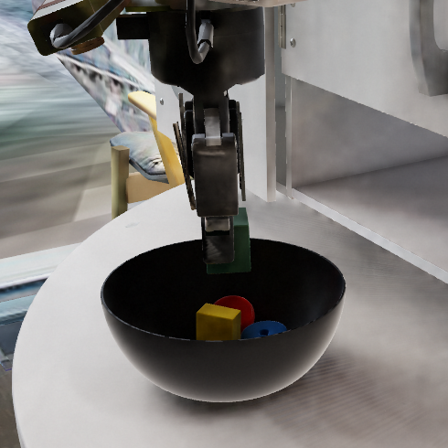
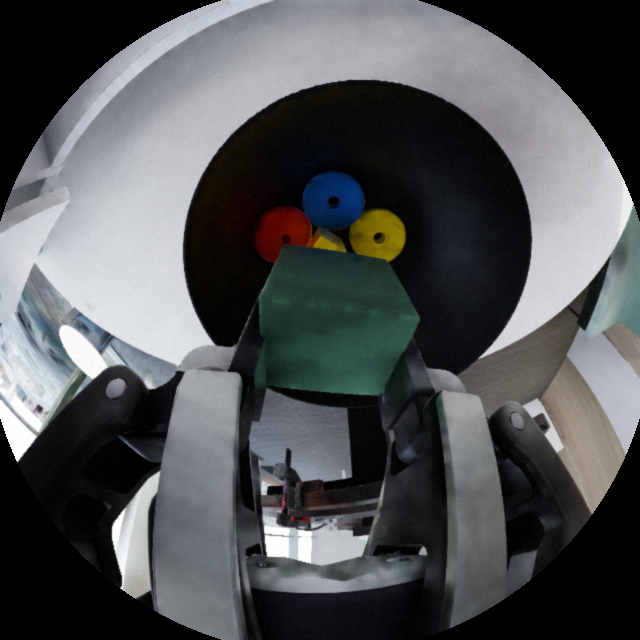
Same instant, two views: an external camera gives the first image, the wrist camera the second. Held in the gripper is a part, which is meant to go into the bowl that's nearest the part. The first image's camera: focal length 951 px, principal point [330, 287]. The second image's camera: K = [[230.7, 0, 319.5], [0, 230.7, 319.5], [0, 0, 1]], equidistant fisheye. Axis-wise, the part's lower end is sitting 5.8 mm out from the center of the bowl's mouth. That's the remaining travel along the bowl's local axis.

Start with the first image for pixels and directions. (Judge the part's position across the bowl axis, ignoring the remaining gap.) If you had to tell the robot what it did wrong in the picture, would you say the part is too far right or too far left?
I'd say it's too far right.
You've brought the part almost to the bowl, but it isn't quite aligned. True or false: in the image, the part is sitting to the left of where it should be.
False
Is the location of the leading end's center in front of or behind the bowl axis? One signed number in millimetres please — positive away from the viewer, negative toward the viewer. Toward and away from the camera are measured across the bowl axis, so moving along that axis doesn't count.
22.2
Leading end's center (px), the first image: [228, 263]
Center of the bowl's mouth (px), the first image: [224, 283]
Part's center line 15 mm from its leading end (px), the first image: [227, 243]
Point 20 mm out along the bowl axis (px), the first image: [223, 257]
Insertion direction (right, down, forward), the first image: [-0.01, 0.90, 0.43]
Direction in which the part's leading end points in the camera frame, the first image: [0.00, 0.91, 0.42]
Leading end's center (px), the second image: [329, 288]
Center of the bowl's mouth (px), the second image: [379, 296]
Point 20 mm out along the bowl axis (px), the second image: [391, 325]
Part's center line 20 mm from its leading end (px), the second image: [331, 320]
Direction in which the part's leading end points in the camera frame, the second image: [0.02, -0.60, 0.80]
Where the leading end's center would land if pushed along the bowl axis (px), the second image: [329, 281]
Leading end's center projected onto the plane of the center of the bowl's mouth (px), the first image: [228, 270]
